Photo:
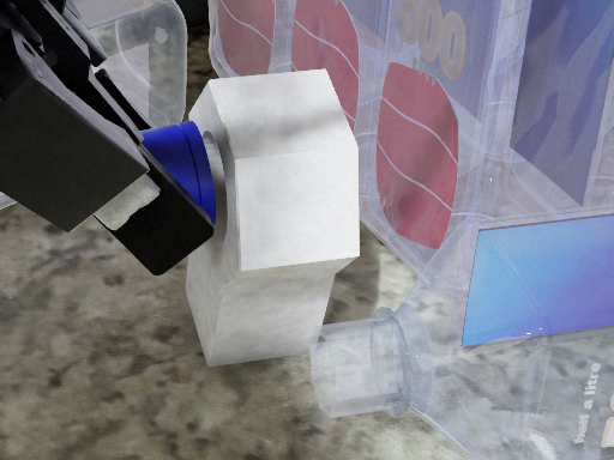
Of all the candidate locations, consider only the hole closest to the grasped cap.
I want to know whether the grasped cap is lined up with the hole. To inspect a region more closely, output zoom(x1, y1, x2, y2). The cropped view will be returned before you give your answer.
zoom(30, 20, 290, 280)
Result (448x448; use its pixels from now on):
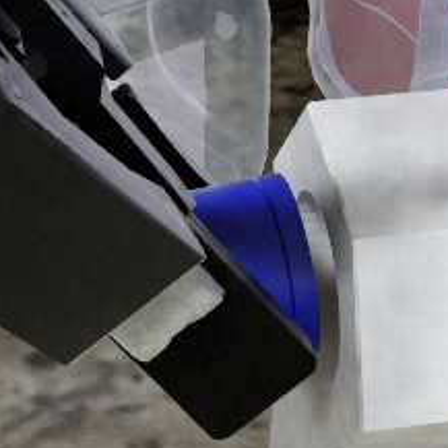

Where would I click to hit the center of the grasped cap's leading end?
(295, 265)

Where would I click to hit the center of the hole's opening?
(314, 289)

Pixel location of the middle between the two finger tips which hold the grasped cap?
(244, 327)

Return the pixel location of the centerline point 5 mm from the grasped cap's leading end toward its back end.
(266, 271)

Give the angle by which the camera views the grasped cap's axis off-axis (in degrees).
79.6 deg

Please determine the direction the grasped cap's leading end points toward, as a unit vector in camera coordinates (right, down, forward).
[0.95, -0.20, 0.24]

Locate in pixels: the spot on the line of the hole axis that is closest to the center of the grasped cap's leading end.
(297, 291)

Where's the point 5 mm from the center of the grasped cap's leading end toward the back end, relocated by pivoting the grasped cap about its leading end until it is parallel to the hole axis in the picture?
(265, 268)

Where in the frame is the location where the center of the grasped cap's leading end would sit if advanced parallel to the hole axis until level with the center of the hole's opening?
(312, 263)

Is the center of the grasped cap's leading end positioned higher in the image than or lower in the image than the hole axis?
Higher

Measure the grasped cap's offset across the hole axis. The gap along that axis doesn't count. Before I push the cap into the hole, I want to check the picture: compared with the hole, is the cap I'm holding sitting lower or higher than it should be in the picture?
higher

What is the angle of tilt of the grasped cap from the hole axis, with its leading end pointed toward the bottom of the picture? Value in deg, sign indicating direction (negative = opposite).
-5.0

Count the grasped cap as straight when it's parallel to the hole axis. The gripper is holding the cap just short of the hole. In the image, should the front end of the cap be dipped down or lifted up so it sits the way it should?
down

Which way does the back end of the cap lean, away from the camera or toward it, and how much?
Away from the camera, 1.9 degrees.

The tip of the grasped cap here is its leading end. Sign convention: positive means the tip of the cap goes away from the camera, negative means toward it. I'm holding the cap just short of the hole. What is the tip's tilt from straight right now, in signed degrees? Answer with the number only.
-1.9
